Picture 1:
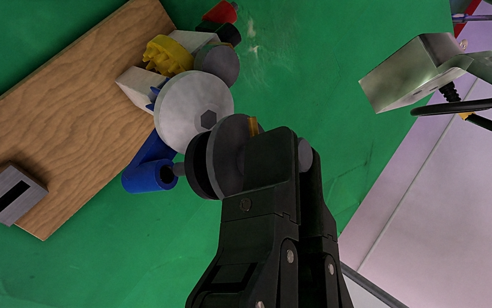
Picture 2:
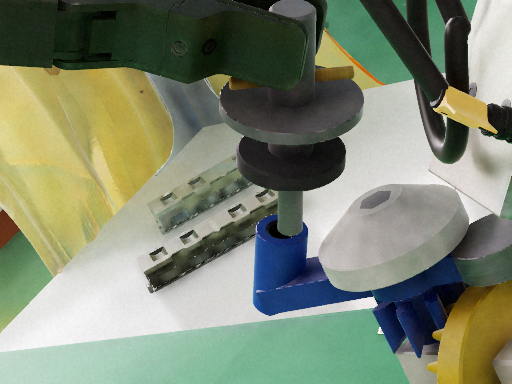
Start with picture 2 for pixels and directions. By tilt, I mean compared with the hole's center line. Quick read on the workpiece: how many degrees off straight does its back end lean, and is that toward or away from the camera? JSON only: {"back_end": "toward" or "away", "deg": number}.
{"back_end": "away", "deg": 2}

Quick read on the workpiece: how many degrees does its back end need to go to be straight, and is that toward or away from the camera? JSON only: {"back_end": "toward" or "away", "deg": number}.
{"back_end": "toward", "deg": 2}

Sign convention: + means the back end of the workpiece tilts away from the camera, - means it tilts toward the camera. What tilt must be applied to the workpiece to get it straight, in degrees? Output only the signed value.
-2

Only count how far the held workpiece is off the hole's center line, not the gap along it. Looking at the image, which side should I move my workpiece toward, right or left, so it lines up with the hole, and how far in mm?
Left, 3 mm

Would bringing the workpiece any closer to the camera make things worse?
Yes

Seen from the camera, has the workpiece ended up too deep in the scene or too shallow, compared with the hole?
Too shallow
